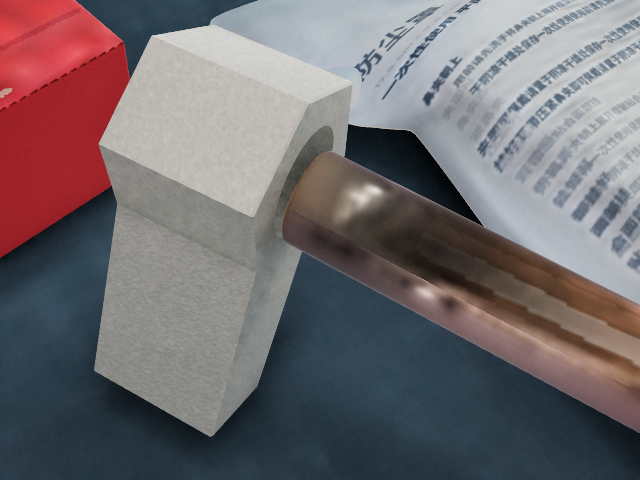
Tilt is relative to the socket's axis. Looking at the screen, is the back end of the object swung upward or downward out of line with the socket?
downward

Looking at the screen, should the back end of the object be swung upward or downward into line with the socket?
upward

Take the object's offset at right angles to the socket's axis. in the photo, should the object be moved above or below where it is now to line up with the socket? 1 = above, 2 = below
1

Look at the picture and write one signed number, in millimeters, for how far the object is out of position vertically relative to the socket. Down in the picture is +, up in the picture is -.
+2.7 mm

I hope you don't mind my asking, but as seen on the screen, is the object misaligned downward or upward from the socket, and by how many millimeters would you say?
Downward, 2.7 mm
